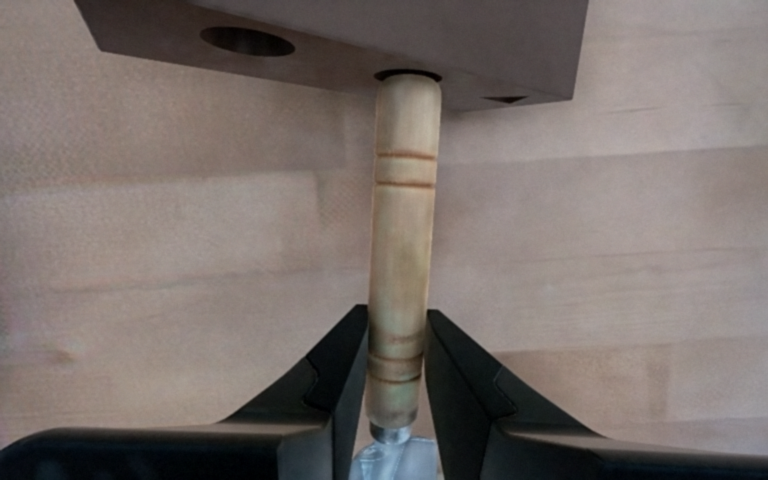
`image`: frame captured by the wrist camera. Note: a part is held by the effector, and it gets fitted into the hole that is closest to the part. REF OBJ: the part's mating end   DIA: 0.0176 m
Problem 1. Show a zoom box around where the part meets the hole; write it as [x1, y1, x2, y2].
[290, 10, 620, 340]
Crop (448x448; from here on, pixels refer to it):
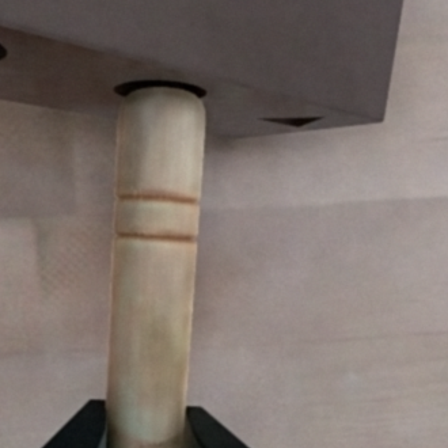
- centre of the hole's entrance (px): (159, 92)
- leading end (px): (162, 94)
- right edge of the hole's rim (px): (207, 94)
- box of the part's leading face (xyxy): [123, 81, 201, 106]
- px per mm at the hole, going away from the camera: 1.2
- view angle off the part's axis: 73.5 degrees
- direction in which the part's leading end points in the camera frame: [0.04, -0.99, -0.14]
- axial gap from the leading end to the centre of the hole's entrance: 0 mm
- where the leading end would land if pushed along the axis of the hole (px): (162, 92)
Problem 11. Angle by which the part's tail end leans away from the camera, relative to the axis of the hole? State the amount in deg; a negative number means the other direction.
-4.6
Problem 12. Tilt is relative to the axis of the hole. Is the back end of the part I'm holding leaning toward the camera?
Yes.
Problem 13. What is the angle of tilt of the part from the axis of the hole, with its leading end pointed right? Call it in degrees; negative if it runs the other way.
-1.0
